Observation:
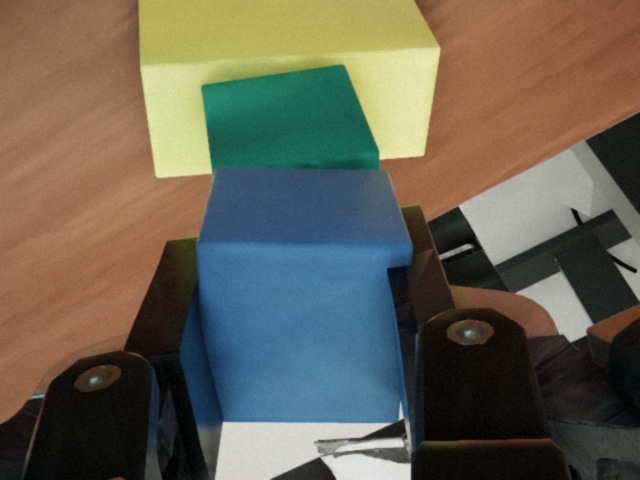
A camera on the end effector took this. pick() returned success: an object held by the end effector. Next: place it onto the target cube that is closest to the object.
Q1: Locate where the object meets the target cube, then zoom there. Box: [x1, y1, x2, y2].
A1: [90, 90, 470, 470]
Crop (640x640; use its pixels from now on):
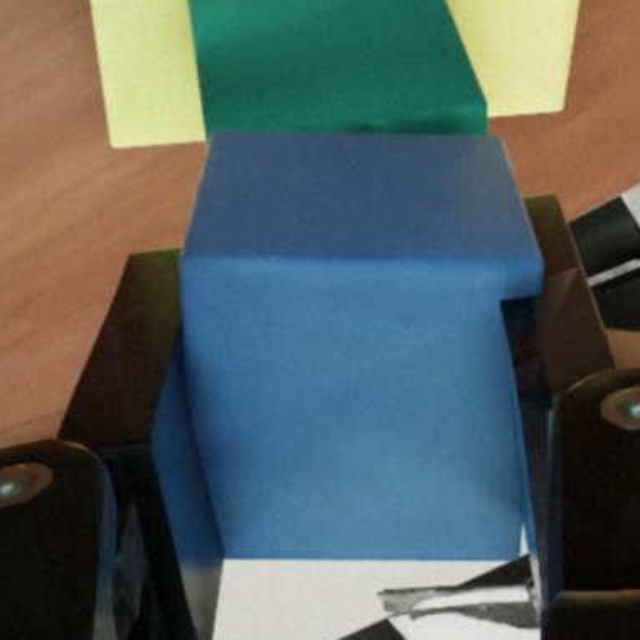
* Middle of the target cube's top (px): (359,227)
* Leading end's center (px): (355,266)
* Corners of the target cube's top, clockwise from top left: (204,146), (490,100), (491,297), (243,340)
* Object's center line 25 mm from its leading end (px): (358,395)
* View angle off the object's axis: 26.1 degrees
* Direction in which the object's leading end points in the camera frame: [-0.03, -0.43, 0.90]
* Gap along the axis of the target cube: 8.1 mm
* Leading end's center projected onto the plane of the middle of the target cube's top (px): (343,215)
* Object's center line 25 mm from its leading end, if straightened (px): (401,457)

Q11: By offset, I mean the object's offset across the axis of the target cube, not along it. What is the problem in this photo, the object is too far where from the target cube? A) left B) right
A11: A

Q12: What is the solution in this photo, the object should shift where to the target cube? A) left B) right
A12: B

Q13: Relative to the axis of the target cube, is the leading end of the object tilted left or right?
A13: Right

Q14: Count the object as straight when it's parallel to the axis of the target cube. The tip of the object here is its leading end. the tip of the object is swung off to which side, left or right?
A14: right

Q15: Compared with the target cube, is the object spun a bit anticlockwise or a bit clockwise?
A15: clockwise

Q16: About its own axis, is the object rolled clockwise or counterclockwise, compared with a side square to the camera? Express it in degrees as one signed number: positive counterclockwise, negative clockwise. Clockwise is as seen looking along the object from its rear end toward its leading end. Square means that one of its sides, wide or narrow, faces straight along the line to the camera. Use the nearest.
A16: -1.9

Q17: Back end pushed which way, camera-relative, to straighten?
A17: Away from the camera.

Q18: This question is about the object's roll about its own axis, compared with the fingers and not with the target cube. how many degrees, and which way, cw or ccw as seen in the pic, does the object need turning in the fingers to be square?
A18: 9.2° ccw

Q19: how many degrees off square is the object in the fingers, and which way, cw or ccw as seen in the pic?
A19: 9.2° cw
